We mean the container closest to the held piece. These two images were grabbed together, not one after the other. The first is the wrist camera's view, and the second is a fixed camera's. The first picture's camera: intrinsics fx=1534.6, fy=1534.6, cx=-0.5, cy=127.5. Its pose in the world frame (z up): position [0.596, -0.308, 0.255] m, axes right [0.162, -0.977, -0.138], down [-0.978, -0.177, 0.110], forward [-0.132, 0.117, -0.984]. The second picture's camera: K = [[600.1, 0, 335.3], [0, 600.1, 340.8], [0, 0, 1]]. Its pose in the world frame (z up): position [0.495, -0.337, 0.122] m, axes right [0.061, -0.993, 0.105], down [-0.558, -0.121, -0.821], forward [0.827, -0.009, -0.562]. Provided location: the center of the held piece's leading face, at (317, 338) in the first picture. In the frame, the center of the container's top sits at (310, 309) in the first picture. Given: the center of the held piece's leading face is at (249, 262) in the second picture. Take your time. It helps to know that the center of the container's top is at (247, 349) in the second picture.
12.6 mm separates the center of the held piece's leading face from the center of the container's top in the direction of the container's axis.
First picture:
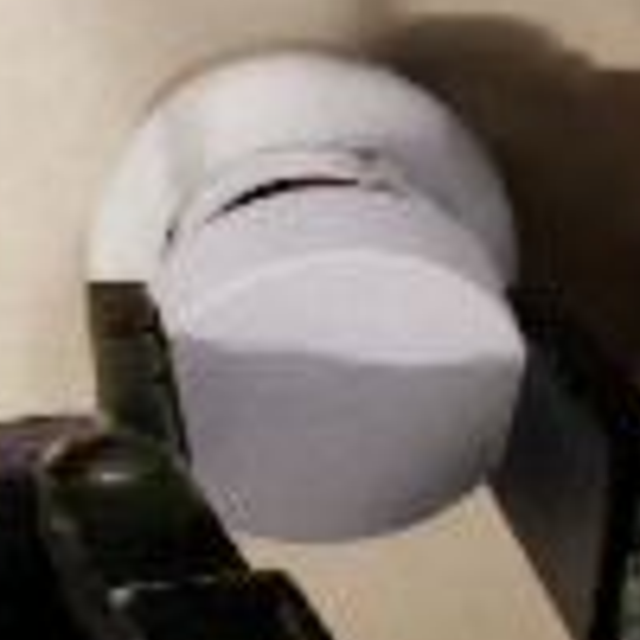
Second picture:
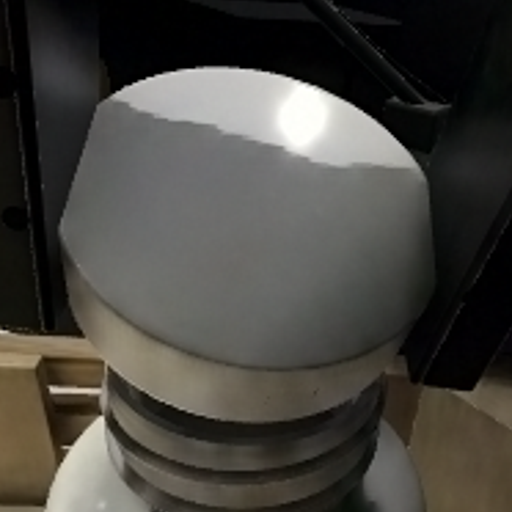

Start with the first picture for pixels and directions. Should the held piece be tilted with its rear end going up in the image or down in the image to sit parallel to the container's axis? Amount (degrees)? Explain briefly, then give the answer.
Leading end at (317, 338)
10 mm back along its center line: (333, 401)
If it were straight, that would be at (323, 362)
The difference has a component of 41.2 px down in the image
At about 9.59 px/mm, that's 41.2 / 9.59 = 4.3 mm
Its rear end leans asin(4.3 / 10) = 25° that way, so its leading end points up in the image
Final answer: Up, 25 deg

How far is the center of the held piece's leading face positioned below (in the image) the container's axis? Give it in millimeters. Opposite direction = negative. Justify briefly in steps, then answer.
Leading end at (317, 338), container at (310, 309)
Gap along the axis ≈ 12.6 mm
Pushed straight on, it lands at (310, 312)
Its miss has a component of 2.5 px down in the image
Scale that way ≈ 8.47 px/mm
Offset = 2.5 / 8.47 = 0.3 mm
Final answer: 0.3
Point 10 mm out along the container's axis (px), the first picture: (315, 330)
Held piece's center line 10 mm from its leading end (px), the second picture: (262, 204)
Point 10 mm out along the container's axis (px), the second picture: (249, 281)
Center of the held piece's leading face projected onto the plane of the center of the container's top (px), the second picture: (247, 350)
